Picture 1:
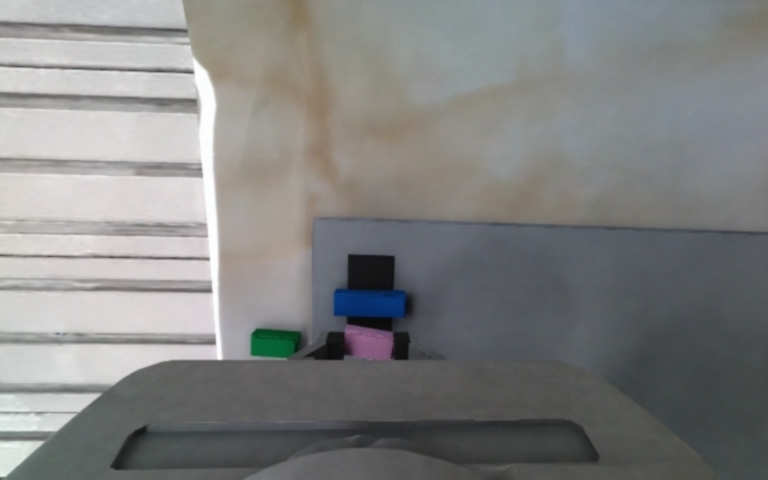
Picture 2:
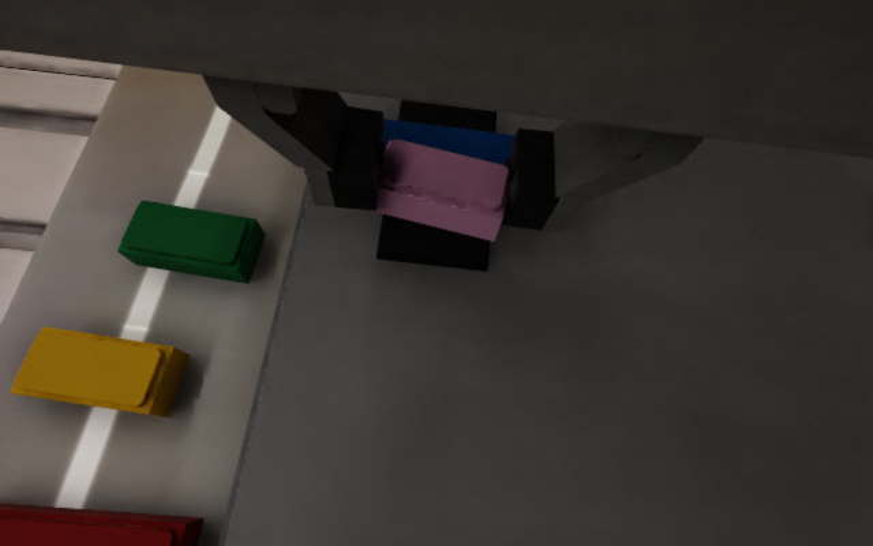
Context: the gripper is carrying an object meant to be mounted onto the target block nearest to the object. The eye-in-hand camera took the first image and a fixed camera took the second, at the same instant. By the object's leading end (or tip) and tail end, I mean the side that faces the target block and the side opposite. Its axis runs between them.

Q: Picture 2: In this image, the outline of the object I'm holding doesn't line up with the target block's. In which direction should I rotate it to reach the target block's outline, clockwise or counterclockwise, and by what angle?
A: Counterclockwise, 9°.

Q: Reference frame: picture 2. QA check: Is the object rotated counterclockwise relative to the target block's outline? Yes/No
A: No

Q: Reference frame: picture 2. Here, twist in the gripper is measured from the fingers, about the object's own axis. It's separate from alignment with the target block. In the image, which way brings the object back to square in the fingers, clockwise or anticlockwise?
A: anticlockwise

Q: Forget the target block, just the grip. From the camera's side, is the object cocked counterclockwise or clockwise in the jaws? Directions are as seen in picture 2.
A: clockwise

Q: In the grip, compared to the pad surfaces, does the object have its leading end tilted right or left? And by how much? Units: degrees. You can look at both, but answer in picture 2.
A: 0°

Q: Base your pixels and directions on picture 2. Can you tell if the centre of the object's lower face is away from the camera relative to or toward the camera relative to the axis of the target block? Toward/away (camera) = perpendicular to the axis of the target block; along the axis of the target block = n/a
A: toward

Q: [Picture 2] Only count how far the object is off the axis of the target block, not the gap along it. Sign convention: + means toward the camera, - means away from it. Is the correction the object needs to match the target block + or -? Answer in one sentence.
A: The correction is -.

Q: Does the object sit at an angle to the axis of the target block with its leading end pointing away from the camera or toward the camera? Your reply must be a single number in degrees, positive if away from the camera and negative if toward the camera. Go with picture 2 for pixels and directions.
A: -7

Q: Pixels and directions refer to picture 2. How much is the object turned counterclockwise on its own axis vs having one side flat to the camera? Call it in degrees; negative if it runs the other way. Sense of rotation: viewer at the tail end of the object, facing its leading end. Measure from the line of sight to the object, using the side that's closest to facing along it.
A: -7
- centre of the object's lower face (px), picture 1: [368, 340]
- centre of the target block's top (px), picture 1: [369, 306]
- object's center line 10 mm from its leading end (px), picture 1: [368, 346]
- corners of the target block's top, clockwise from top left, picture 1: [334, 295], [405, 297], [404, 317], [334, 316]
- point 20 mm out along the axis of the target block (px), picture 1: [369, 320]
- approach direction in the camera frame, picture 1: [-0.03, -0.16, 0.99]
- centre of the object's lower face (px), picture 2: [440, 202]
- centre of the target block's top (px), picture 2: [446, 145]
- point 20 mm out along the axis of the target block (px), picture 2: [453, 92]
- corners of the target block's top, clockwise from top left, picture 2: [369, 116], [525, 135], [525, 175], [361, 155]
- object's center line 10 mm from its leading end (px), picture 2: [444, 176]
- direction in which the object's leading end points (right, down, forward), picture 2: [-0.09, 0.49, 0.87]
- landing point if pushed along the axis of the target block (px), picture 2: [438, 210]
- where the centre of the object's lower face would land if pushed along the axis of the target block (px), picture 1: [368, 337]

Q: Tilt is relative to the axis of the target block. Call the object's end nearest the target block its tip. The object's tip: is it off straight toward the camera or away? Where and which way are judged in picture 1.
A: Away, by 7°.

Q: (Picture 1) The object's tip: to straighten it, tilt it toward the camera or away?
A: Toward, by 7°.
